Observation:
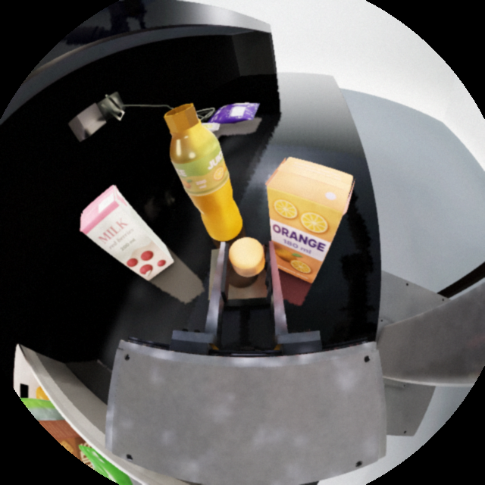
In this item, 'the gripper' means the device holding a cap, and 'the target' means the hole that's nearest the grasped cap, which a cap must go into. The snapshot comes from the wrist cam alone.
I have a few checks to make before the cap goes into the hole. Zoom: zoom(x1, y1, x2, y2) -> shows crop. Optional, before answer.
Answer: zoom(200, 200, 300, 300)
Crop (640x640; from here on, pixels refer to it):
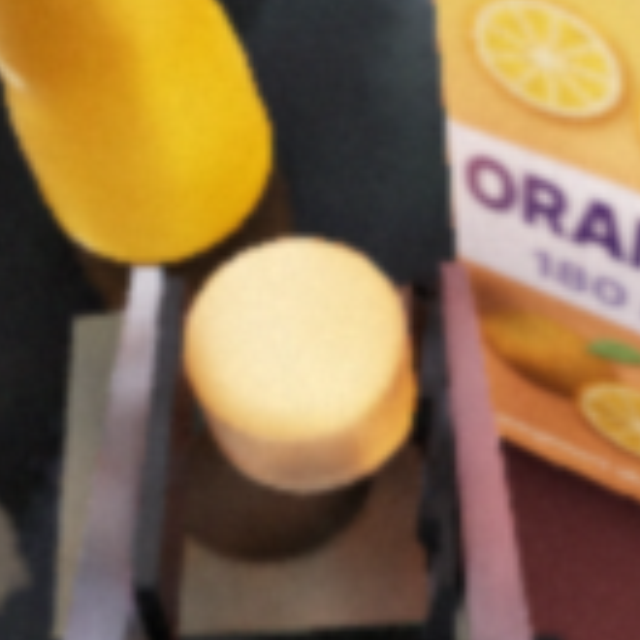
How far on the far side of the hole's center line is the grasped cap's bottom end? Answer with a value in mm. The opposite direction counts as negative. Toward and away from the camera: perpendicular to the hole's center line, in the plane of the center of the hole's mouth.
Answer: 2
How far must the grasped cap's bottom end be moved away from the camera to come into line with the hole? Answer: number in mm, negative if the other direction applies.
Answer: -2
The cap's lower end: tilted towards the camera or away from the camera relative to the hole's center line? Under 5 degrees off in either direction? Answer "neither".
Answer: neither
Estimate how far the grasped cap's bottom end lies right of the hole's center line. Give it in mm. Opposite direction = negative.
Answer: 10
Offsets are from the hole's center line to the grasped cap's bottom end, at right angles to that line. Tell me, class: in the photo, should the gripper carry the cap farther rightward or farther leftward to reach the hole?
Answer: It should carry it farther leftward.
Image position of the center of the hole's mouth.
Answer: (266, 458)
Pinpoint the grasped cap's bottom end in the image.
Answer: (310, 389)
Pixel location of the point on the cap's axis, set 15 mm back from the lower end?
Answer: (296, 346)
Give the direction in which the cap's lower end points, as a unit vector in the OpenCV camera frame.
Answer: [0.16, 0.47, 0.87]
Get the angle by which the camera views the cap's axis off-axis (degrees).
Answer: 24 degrees
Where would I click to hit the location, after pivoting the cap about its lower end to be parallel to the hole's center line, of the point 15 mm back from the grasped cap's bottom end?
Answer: (294, 341)
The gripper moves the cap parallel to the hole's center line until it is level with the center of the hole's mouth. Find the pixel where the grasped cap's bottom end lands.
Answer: (322, 424)
